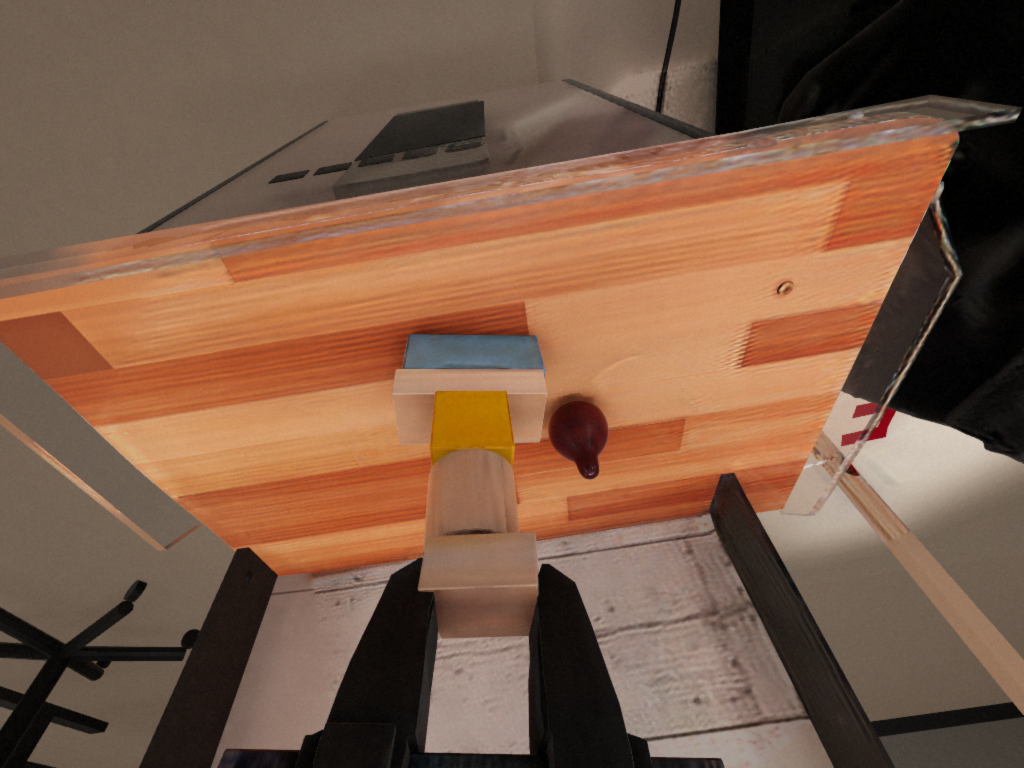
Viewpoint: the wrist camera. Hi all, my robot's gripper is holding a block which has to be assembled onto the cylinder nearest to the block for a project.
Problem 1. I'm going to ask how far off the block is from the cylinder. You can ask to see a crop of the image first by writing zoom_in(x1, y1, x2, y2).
zoom_in(330, 460, 540, 670)
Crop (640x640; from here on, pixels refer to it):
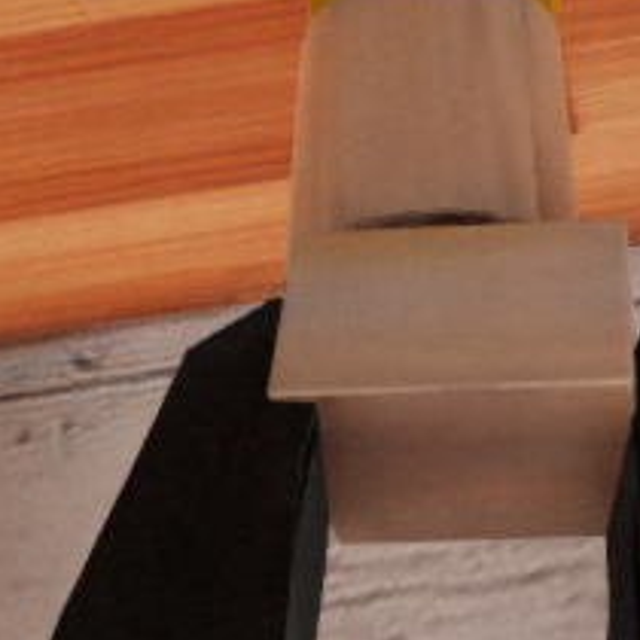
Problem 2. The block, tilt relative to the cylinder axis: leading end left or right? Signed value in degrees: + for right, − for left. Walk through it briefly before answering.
Leading end at (479, 309)
10 mm back along its center line: (474, 416)
If it were straight, that would be at (484, 417)
The difference has a component of 9.8 px left
At about 11.28 px/mm, that's 9.8 / 11.28 = 0.9 mm
Its tail end leans asin(0.9 / 10) = 5° that way, so its leading end points right
So: 5
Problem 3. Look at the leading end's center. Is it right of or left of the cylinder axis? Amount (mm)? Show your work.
Leading end at (479, 309), cylinder at (435, 297)
Gap along the axis ≈ 2.4 mm
Pushed straight on, it lands at (479, 285)
Its miss has a component of 43.8 px right
Scale that way ≈ 10.4 px/mm
Offset = 43.8 / 10.4 = 4.2 mm
So: 4.2 mm right
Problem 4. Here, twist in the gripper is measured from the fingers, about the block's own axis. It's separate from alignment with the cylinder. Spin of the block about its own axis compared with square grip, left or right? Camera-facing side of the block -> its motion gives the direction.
left
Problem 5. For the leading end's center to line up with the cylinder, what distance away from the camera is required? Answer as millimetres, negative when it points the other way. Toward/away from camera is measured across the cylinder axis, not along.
1.6
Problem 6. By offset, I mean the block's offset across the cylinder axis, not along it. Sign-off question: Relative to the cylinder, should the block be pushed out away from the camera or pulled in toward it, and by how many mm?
Out away from the camera, 1.6 mm
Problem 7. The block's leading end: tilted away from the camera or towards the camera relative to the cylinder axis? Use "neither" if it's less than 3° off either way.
neither
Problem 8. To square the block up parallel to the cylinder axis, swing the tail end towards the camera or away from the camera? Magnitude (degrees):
0°
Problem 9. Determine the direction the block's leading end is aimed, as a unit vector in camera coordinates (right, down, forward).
[0.00, -0.63, 0.78]
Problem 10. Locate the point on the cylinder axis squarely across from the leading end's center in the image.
(435, 321)
